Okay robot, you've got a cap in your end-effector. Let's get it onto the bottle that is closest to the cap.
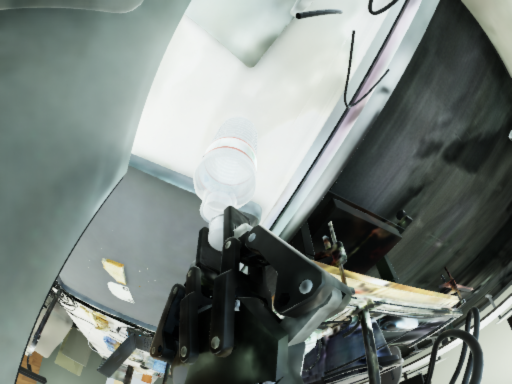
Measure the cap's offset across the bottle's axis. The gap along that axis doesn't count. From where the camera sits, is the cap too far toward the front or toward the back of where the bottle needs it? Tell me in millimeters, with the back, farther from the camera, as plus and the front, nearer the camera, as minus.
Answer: +9 mm
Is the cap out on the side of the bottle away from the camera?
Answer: Yes
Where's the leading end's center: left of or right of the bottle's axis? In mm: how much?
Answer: right, 10 mm
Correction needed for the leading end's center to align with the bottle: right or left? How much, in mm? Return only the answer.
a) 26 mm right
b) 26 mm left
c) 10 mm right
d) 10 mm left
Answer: d
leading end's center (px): (225, 226)
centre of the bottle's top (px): (216, 212)
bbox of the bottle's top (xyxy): [202, 201, 230, 223]
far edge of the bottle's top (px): (214, 223)
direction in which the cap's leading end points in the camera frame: [-0.06, -0.52, 0.85]
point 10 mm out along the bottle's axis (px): (214, 221)
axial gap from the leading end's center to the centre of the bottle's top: 4 mm
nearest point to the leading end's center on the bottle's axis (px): (215, 215)
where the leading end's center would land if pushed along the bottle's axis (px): (226, 223)
